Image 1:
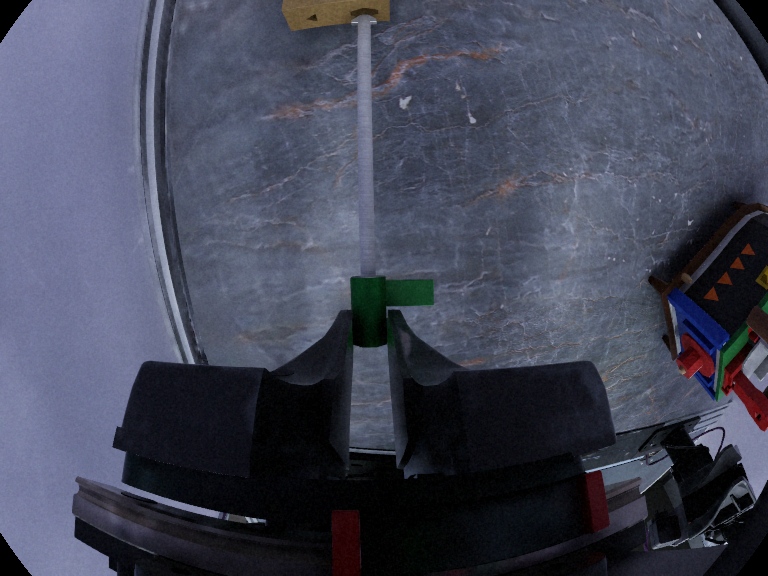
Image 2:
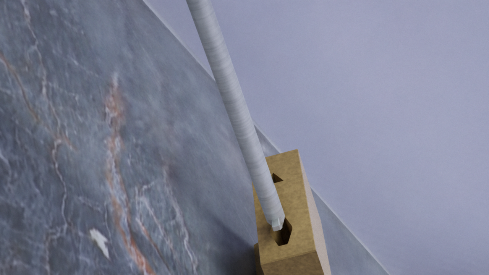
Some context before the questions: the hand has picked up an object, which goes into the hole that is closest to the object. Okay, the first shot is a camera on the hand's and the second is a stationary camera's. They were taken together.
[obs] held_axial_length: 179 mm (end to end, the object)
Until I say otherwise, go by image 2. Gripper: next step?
It's lined up and straight, so push it straight in.
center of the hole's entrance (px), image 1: (364, 12)
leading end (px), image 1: (364, 15)
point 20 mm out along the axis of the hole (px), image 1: (364, 37)
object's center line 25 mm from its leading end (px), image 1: (364, 47)
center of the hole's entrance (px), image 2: (281, 230)
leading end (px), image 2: (278, 225)
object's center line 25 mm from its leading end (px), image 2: (260, 175)
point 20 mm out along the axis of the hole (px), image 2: (267, 191)
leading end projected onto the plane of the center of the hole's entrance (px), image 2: (280, 230)
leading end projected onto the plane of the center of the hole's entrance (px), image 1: (364, 13)

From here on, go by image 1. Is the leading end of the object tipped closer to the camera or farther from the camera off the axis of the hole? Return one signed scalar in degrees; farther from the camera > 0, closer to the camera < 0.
0
